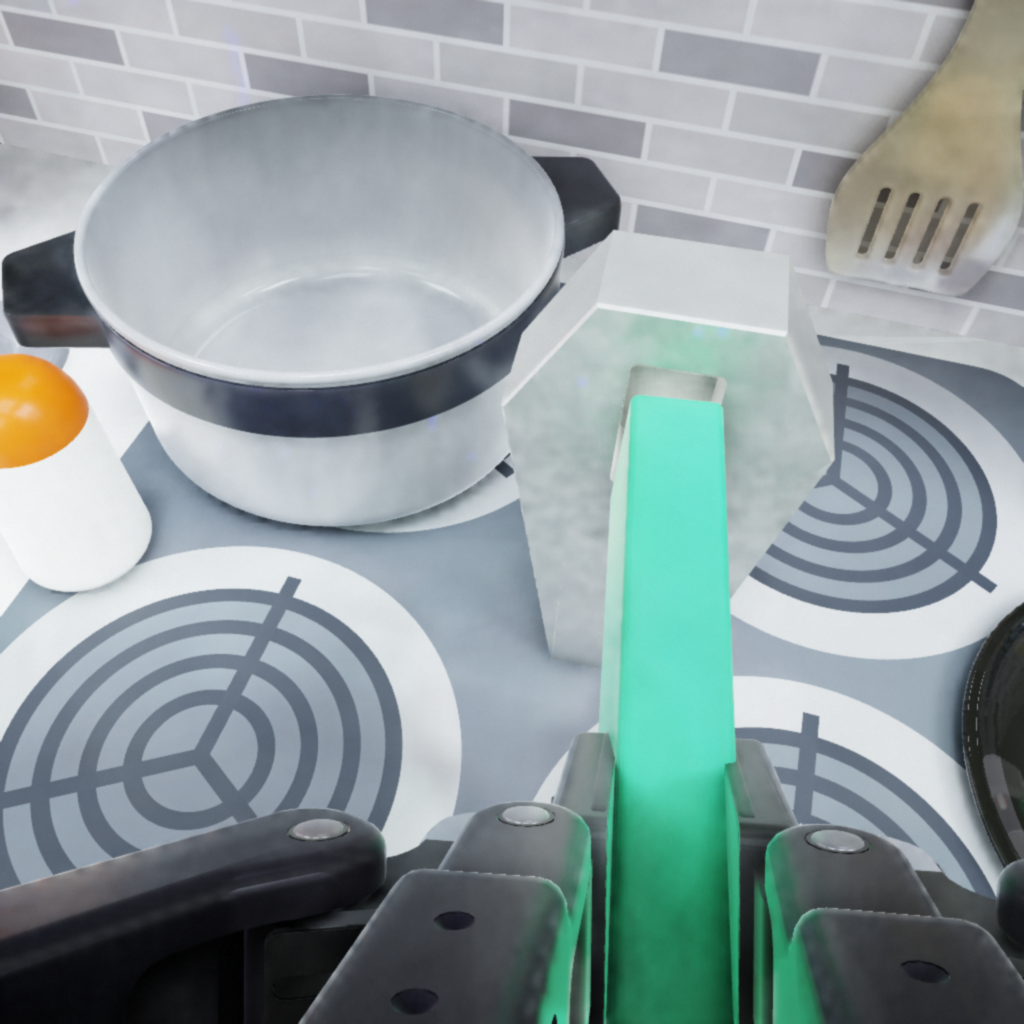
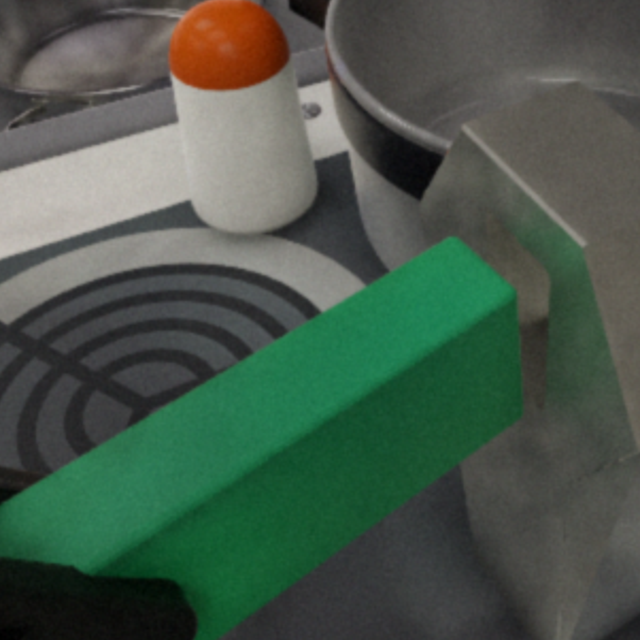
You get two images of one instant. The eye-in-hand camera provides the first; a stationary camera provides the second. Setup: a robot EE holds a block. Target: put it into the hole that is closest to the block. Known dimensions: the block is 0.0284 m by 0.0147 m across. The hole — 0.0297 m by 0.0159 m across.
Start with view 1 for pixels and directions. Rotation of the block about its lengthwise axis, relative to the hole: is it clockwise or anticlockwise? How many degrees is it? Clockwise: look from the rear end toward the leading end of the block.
1 deg clockwise
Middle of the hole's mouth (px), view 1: [664, 434]
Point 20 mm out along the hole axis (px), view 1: [652, 522]
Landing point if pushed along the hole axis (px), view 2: [516, 314]
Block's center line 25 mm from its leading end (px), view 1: [661, 576]
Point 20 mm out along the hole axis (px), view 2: [393, 374]
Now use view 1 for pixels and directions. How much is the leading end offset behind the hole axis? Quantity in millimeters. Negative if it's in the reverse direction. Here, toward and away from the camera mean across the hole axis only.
0
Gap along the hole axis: 4 mm
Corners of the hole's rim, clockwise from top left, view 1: [630, 362], [728, 378], [694, 496], [609, 481]
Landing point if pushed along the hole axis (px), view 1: [665, 434]
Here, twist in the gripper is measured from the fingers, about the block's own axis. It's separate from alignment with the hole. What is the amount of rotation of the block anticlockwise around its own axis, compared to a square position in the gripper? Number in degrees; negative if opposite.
-9
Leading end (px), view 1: [663, 451]
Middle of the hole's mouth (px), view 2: [516, 313]
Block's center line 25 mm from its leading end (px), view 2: [343, 425]
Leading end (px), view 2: [492, 326]
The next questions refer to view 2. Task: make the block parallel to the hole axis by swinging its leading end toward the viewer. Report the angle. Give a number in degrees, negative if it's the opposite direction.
0
